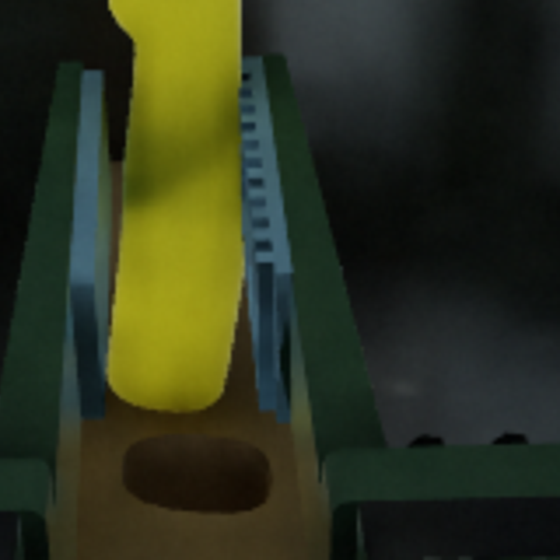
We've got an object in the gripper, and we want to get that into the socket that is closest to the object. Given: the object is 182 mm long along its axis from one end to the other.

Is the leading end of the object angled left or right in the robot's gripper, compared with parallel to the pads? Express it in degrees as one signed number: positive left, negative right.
4
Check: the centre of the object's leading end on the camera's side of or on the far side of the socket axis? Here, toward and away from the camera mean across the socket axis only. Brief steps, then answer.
Leading end at x=169, y=400, socket at x=196, y=472
Gap along the axis ≈ 1.0 mm
Pushed straight in, it lands at x=169, y=404
Its miss has a component of 65.8 px away from the camera
Scale that way ≈ 5.07 px/mm
Offset = 65.8 / 5.07 = 13.0 mm
So: far side
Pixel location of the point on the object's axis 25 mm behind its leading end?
x=174, y=287
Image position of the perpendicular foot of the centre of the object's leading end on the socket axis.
x=196, y=468
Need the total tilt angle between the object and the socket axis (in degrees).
0
